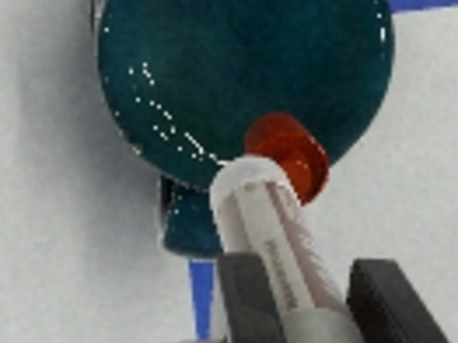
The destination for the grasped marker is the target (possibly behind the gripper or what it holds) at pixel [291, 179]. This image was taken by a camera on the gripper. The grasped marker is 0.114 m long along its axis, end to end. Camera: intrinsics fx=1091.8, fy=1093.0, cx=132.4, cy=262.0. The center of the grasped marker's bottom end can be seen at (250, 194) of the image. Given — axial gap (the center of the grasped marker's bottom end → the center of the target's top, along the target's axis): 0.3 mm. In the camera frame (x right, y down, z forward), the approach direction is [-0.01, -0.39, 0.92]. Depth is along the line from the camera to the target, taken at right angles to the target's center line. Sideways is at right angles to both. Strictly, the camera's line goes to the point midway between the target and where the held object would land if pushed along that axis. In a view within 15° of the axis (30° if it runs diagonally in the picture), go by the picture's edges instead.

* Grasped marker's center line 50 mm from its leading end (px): (281, 281)
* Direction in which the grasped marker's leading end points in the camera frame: [-0.01, -0.37, 0.93]
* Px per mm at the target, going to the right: 4.6
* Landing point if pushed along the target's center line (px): (250, 193)
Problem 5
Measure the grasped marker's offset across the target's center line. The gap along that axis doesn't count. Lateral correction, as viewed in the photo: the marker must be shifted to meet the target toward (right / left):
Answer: Right
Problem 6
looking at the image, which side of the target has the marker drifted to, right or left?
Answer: left
